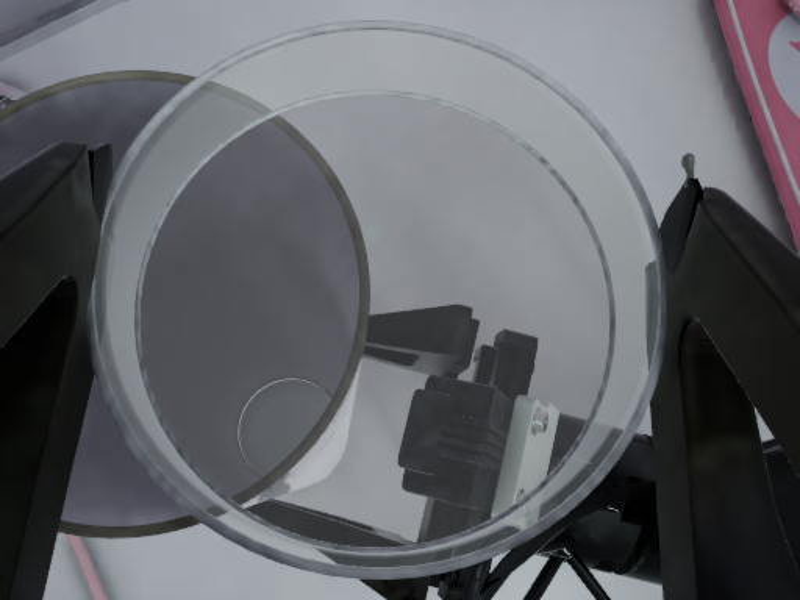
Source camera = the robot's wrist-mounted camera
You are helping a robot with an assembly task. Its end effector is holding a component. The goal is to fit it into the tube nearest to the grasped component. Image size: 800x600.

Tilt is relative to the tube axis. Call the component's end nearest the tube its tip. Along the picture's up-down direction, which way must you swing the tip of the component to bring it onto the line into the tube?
Upward
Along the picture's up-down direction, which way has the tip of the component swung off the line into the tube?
Downward
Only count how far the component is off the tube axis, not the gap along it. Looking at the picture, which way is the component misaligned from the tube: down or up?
Down
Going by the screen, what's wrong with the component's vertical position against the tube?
It's low
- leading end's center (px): x=378, y=304
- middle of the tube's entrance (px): x=130, y=290
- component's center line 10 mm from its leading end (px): x=381, y=280
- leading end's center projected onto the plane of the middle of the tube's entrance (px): x=376, y=316
